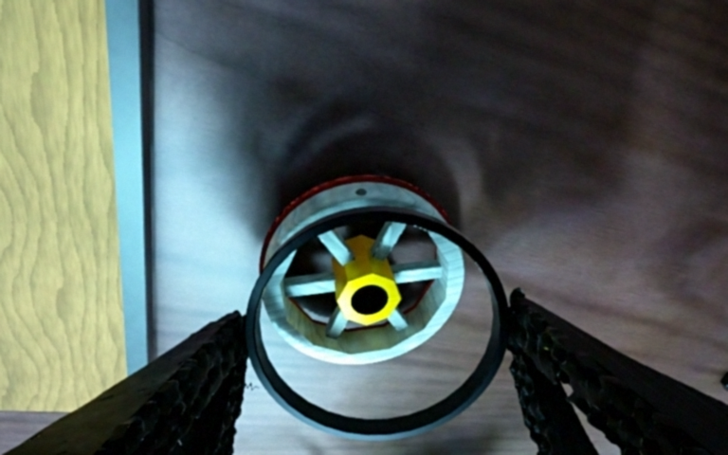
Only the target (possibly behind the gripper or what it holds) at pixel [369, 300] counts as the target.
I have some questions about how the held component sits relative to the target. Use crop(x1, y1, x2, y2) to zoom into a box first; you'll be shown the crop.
crop(260, 100, 610, 450)
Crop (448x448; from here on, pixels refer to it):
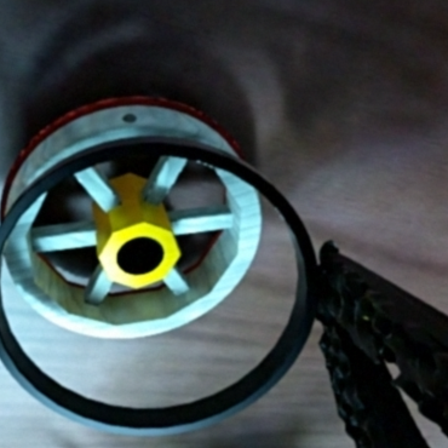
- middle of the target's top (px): (140, 257)
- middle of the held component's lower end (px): (149, 290)
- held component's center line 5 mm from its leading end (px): (150, 303)
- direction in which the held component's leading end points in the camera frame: [-0.02, -0.30, 0.95]
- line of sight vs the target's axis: 40°
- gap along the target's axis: 9 mm
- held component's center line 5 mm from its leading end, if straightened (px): (153, 306)
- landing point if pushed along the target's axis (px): (142, 263)
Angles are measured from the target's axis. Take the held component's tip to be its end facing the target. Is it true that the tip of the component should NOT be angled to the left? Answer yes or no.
no
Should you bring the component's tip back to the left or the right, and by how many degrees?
The left, 5°
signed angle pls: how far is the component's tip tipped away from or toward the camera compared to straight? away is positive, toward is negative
+11°
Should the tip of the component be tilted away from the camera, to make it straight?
No
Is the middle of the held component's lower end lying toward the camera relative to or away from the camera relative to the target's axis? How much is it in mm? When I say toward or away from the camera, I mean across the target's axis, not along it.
away, 2 mm
